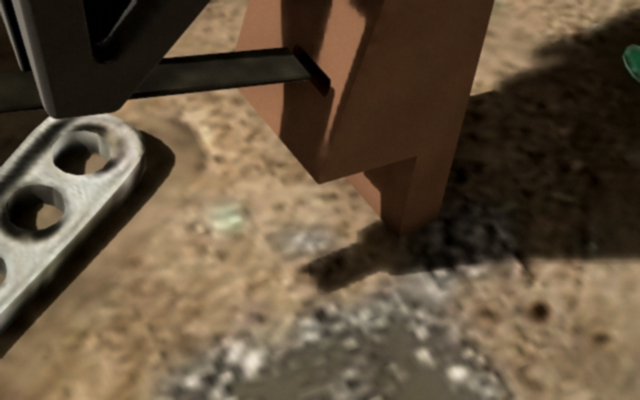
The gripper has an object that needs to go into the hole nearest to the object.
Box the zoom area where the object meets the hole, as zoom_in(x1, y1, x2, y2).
zoom_in(160, 0, 420, 260)
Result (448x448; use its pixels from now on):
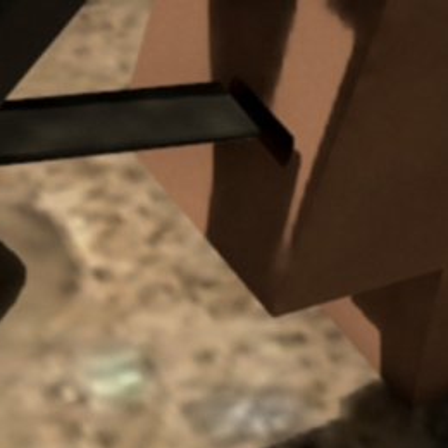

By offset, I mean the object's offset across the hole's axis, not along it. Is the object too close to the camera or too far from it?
Too close

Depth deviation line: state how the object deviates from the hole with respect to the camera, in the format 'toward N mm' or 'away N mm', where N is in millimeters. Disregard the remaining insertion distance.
toward 6 mm

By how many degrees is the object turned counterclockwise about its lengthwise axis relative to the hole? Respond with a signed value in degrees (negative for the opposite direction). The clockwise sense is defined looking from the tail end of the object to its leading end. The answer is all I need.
2

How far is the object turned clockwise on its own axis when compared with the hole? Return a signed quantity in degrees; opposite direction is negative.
-2

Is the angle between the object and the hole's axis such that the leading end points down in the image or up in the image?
Down
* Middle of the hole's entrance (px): (259, 120)
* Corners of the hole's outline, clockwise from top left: (234, 70), (296, 139), (285, 170), (224, 101)
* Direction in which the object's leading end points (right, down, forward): [0.82, -0.14, 0.56]
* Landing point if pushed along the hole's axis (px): (281, 99)
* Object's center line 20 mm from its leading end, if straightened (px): (106, 138)
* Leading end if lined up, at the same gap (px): (217, 129)
